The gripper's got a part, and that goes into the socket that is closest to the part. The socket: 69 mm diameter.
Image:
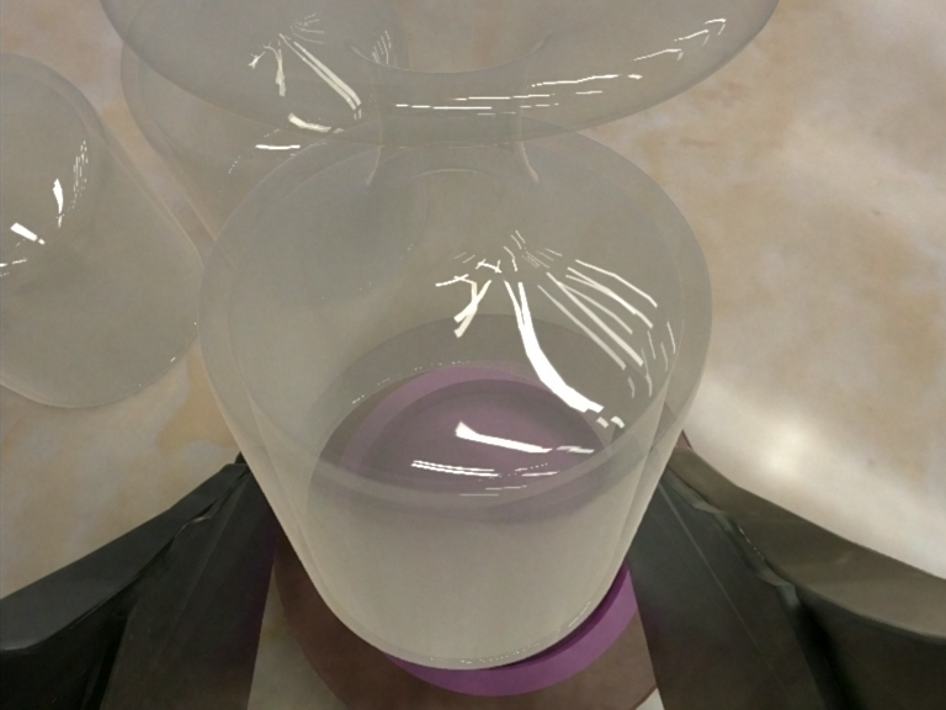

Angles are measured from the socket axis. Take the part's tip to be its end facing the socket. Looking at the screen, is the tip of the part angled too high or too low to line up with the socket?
Too low
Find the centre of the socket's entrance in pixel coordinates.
(491, 514)
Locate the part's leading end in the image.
(463, 495)
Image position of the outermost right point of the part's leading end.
(627, 495)
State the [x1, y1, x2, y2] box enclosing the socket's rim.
[348, 380, 634, 669]
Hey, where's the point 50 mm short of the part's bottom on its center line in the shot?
(459, 353)
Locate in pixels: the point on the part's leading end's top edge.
(464, 361)
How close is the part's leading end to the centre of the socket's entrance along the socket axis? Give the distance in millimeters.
Can't tell exactly when looking along the axis: roughly 10 to 29 mm. A side view would help.
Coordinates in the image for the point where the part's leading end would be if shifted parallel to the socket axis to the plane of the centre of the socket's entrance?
(464, 514)
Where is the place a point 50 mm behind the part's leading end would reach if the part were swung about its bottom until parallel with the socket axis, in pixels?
(460, 437)
